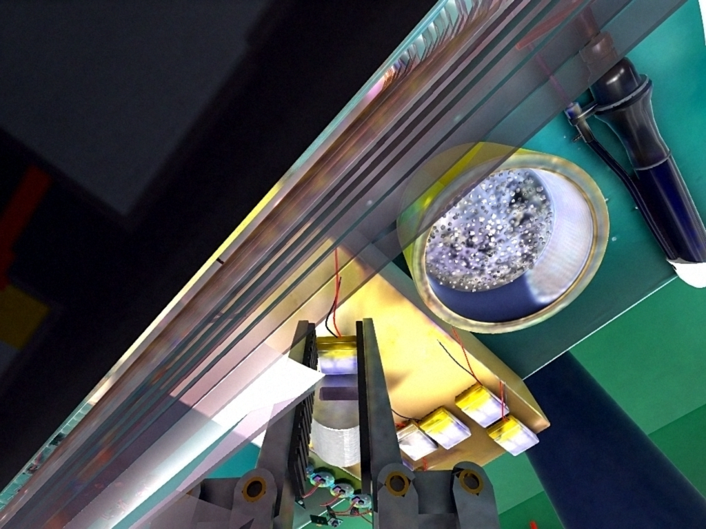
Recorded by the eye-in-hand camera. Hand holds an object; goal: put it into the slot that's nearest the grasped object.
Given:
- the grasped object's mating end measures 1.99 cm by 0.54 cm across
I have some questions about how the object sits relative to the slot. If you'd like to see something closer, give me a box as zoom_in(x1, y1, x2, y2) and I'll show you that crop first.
zoom_in(290, 260, 440, 410)
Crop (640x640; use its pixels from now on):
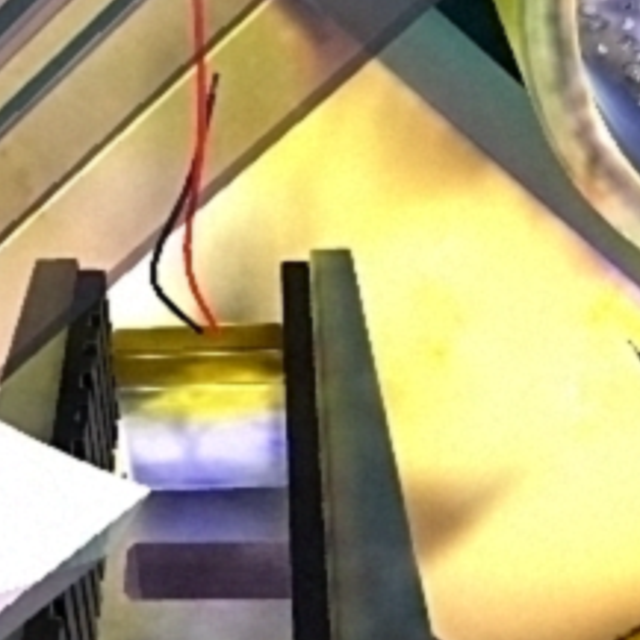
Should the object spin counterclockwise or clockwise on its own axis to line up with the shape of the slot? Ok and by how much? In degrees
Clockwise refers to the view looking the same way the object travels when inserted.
clockwise, 1°
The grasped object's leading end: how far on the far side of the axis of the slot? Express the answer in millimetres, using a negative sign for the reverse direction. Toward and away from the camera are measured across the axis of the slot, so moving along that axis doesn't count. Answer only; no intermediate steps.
12.4
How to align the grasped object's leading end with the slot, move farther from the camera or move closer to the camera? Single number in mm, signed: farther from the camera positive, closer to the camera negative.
-12.4
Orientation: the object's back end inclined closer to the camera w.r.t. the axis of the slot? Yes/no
yes
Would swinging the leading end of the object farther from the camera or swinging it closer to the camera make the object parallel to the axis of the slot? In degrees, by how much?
closer, 7°
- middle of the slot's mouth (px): (219, 570)
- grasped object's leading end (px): (210, 470)
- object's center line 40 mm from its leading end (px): (191, 277)
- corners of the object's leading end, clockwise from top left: (130, 453), (291, 448), (293, 489), (128, 494)
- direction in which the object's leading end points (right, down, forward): [0.02, 0.72, 0.69]
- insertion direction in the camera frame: [0.01, 0.80, 0.60]
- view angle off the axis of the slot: 32°
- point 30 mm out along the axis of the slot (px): (211, 405)
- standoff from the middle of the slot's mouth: 1.8 mm
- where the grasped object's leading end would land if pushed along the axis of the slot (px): (211, 479)
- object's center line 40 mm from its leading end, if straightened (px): (198, 239)
